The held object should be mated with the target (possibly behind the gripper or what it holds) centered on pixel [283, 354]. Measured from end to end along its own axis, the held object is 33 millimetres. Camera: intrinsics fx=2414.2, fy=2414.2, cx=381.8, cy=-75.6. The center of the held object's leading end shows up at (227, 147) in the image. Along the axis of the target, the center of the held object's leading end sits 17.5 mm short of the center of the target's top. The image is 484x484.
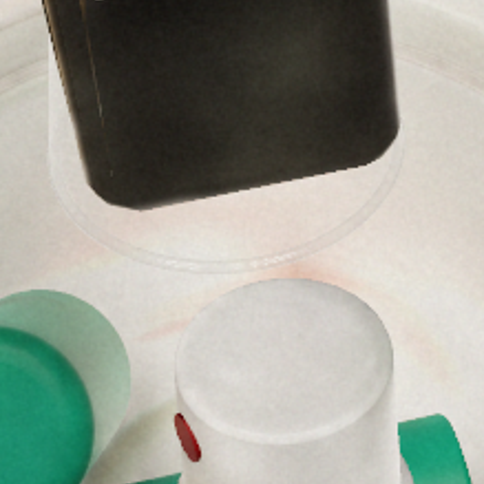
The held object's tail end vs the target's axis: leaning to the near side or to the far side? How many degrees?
1° to the far side
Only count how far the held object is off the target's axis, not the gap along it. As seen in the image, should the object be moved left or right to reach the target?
Right
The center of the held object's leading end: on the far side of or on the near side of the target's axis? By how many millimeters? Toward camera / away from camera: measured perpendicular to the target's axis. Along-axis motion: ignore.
6.0 mm to the far side
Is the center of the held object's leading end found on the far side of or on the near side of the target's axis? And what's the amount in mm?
6.0 mm to the far side
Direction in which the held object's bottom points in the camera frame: [0.02, 0.79, 0.61]
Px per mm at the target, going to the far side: 9.5
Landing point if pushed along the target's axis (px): (242, 302)
